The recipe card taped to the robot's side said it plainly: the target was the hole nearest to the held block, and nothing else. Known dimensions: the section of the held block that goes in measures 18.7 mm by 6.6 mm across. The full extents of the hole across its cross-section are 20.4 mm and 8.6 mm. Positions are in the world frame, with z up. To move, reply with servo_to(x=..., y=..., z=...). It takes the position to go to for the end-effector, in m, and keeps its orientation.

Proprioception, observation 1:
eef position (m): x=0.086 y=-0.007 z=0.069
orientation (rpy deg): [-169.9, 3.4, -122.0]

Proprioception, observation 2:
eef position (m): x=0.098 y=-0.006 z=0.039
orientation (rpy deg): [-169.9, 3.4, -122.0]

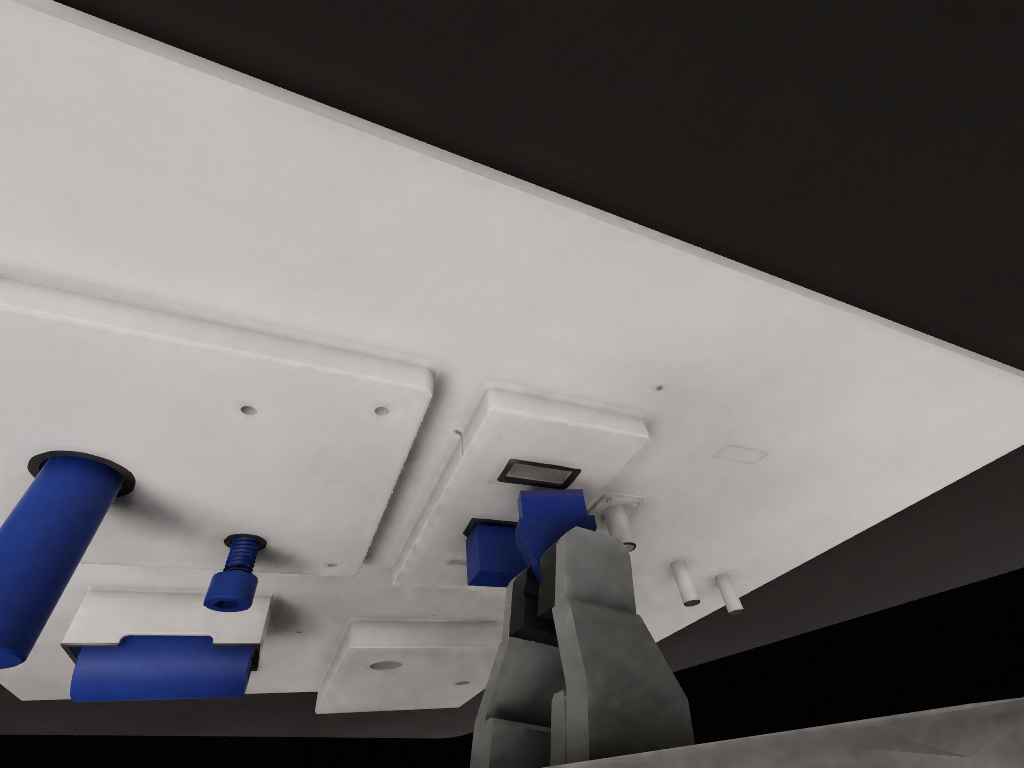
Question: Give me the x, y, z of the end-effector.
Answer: x=0.098 y=-0.006 z=0.039
